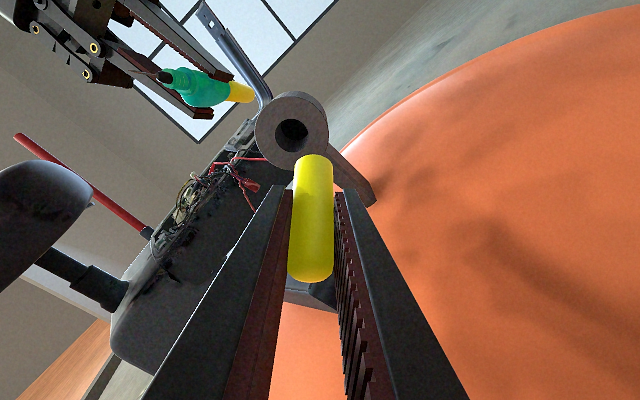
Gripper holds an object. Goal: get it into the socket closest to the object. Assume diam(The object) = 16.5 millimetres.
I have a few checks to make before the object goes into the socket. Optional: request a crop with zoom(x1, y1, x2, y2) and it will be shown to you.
zoom(210, 70, 490, 350)
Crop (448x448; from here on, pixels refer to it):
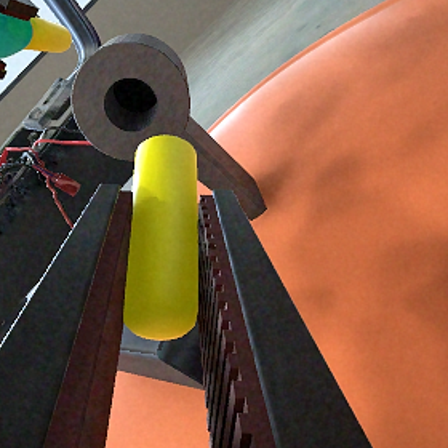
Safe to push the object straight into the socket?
Not yet. Tilt the object's rear end 4° to the left and 23° toward the viewer, pivoting on its leading end. Shift the object 13.2 mm to the left and 2.4 mm toward the viewer. Then guide it straight in.
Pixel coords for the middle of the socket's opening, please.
(130, 105)
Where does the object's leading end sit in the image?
(166, 156)
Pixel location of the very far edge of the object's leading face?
(160, 177)
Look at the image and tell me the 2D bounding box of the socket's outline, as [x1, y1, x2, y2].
[103, 77, 158, 132]
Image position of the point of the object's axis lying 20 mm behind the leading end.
(163, 215)
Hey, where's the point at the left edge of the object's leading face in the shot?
(135, 152)
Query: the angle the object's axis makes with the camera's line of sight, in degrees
44
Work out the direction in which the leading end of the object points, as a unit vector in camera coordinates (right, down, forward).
[0.01, -0.78, 0.62]
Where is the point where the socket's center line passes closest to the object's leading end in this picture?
(119, 138)
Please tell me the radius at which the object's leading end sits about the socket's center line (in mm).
13.5
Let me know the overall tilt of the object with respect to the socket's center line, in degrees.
23
